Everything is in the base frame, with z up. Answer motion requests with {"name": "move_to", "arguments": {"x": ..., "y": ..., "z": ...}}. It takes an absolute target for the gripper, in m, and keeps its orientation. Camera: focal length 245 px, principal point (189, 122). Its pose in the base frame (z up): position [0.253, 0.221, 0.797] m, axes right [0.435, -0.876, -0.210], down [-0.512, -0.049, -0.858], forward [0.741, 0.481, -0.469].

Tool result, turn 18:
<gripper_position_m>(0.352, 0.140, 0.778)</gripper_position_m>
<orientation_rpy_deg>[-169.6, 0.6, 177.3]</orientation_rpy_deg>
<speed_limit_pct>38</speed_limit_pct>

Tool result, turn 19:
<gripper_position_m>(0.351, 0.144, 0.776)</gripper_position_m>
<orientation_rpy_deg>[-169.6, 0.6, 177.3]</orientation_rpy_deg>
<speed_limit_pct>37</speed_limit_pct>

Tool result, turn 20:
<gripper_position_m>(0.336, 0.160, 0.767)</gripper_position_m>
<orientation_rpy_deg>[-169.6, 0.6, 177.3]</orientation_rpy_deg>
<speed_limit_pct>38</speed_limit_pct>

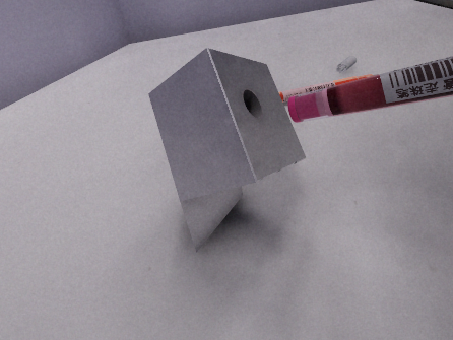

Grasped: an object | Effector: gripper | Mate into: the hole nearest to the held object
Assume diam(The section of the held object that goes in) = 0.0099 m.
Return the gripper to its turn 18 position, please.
{"name": "move_to", "arguments": {"x": 0.352, "y": 0.140, "z": 0.778}}
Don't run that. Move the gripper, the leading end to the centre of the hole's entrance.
{"name": "move_to", "arguments": {"x": 0.336, "y": 0.174, "z": 0.770}}
